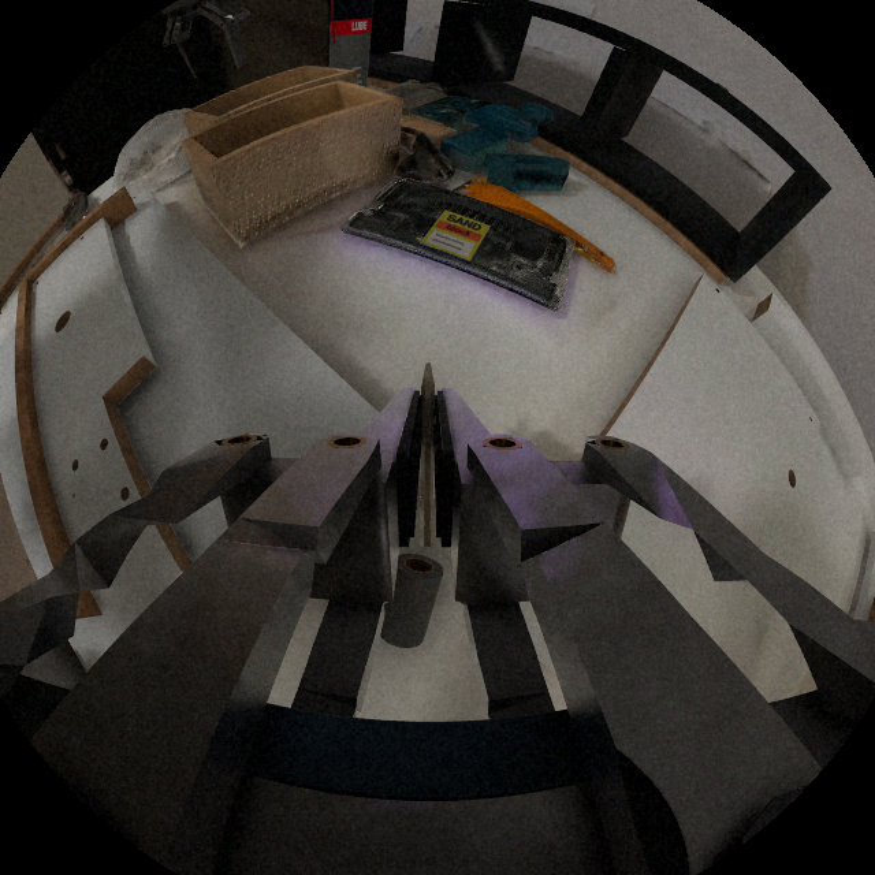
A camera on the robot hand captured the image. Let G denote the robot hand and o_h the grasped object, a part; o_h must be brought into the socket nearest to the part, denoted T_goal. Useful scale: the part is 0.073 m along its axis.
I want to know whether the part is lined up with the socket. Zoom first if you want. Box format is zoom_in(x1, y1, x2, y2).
zoom_in(350, 480, 490, 620)
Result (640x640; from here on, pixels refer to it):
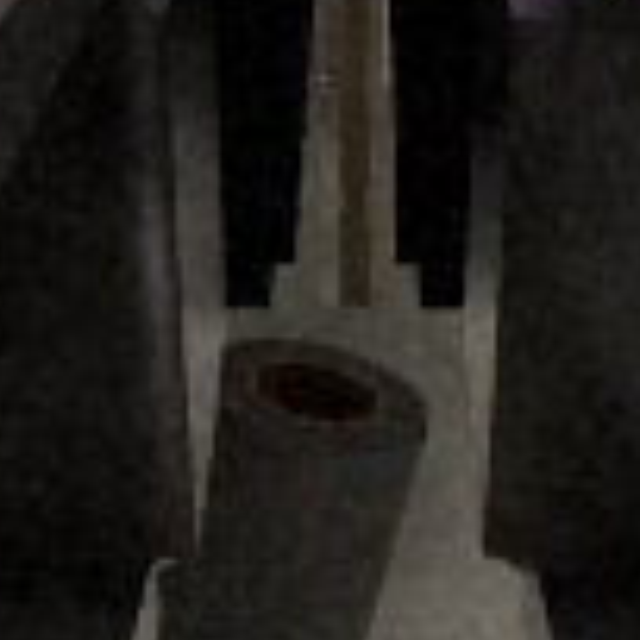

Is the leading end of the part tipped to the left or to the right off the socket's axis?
Right

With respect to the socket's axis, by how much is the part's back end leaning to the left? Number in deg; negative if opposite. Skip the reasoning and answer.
13

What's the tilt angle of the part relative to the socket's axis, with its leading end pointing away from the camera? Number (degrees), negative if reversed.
2

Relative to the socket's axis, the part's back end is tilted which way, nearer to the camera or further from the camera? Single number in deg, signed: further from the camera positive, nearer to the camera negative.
-2
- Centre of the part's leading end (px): [354, 295]
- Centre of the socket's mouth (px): [315, 391]
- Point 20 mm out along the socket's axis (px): [365, 196]
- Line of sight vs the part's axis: 66°
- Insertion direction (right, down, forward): [-0.23, 0.97, 0.09]
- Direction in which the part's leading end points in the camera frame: [-0.01, 0.99, 0.11]
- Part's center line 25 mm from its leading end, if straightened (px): [420, 35]
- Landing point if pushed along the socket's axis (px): [328, 397]
